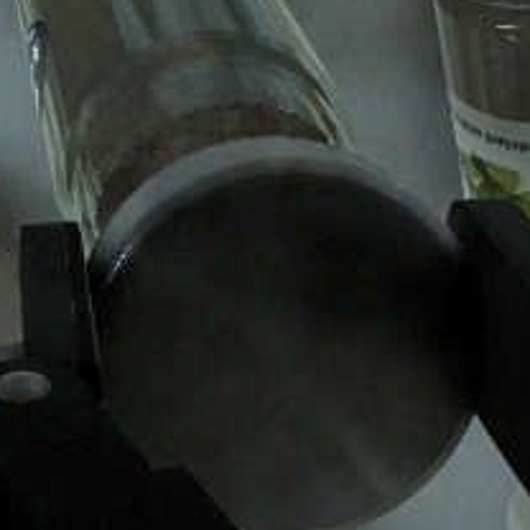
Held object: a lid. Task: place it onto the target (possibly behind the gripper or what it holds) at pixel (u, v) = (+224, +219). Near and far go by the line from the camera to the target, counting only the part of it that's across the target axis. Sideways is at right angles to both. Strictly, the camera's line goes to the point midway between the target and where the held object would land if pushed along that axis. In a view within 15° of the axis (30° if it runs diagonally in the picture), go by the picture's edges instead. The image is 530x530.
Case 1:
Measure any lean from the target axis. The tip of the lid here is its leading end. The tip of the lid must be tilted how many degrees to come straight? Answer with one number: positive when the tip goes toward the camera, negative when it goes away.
+19°
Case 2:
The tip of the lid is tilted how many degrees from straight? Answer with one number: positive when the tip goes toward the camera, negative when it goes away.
-19°
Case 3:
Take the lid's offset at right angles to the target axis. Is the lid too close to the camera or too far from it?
Too close
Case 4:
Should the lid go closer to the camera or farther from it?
Farther
